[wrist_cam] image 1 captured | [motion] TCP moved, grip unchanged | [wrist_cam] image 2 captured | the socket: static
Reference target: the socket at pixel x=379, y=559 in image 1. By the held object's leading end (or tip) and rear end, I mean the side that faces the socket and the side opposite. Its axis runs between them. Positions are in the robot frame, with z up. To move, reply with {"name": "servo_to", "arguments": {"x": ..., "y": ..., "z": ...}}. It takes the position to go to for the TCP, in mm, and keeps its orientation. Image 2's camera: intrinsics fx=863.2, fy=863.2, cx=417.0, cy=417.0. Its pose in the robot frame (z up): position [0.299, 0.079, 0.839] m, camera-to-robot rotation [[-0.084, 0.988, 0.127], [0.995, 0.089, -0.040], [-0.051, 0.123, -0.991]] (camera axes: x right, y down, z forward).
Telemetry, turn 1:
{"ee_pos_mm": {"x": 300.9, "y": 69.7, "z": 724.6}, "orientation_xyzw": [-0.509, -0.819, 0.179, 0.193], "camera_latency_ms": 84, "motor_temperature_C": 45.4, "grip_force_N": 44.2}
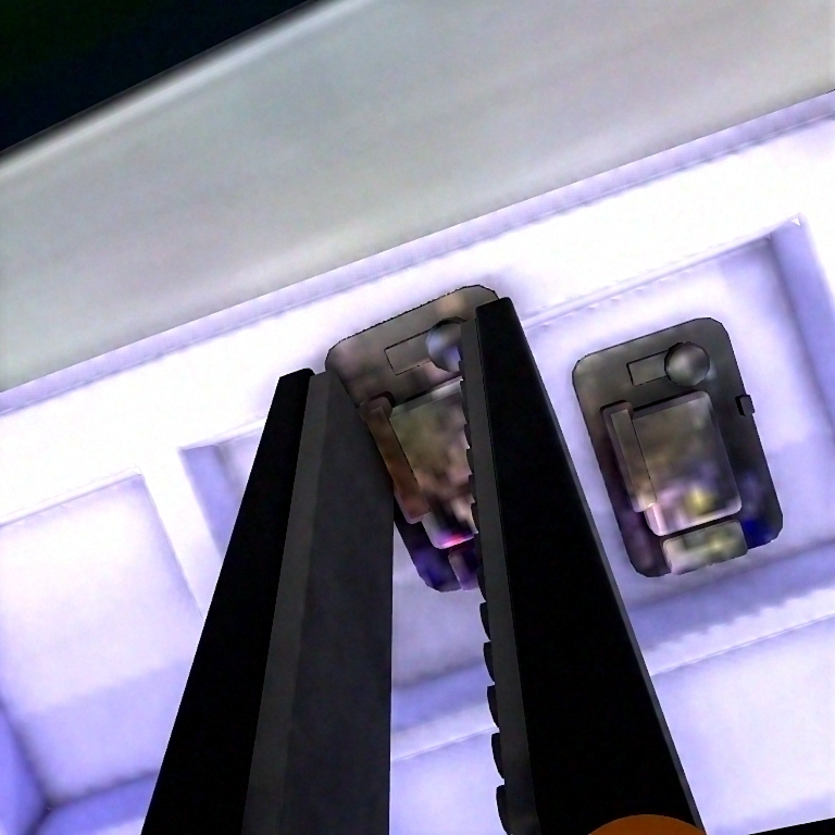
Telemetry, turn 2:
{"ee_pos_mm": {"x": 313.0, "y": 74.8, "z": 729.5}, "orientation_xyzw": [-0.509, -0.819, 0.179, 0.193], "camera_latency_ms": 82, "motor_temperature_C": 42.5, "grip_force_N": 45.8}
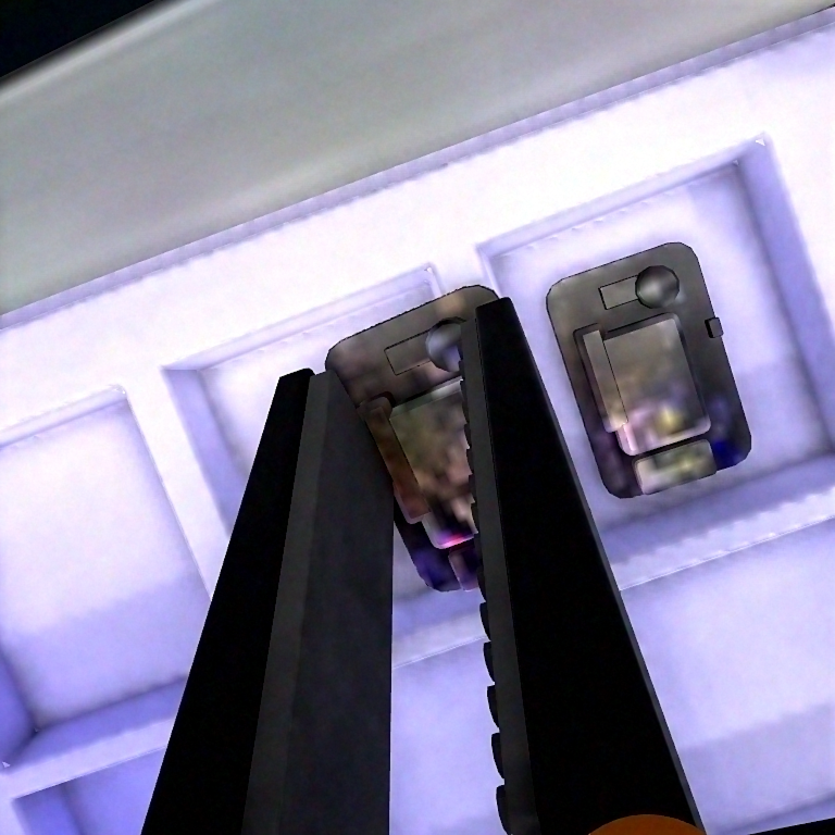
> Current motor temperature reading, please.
42.5 C

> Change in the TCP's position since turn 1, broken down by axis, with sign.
{"x": 12.1, "y": 5.1, "z": 4.9}
